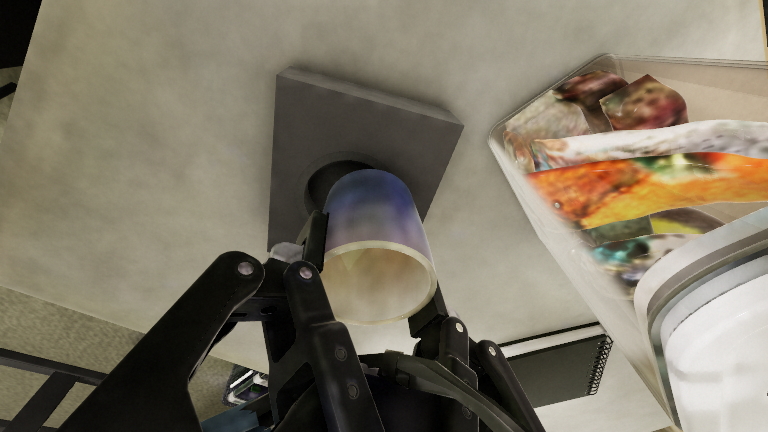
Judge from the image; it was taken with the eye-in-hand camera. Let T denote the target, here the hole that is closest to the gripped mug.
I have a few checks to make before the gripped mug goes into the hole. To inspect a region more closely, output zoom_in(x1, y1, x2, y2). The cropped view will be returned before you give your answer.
zoom_in(260, 110, 470, 320)
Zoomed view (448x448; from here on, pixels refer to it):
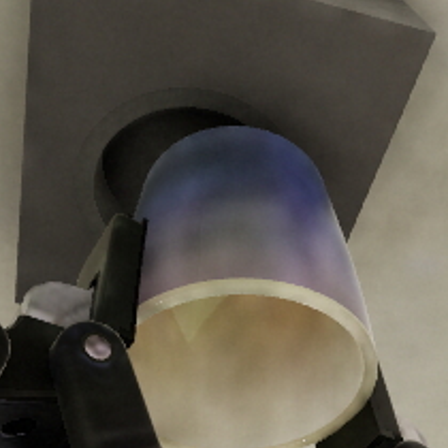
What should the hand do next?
Tilt the gripped mug's rear end 4° closer to the camera, pivoting on its leading end. Move the gripped mug 1.37 cm left and 0.29 cm farther from the camera. Then guide it straight in.
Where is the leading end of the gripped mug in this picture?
(234, 201)
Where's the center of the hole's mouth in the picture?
(189, 194)
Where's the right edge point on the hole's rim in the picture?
(282, 195)
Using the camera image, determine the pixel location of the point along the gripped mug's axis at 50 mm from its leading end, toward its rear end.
(237, 328)
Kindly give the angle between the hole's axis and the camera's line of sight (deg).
32°
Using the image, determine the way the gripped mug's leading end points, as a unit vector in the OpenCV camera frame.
[-0.05, -0.63, 0.78]
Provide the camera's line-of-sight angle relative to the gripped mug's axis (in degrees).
36°
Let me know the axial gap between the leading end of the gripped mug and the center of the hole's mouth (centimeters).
0.85 cm
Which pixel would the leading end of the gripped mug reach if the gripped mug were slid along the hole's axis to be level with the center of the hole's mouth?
(233, 187)
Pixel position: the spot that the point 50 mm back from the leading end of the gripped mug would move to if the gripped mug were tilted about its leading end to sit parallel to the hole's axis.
(241, 318)
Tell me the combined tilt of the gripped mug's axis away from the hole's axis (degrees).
4°
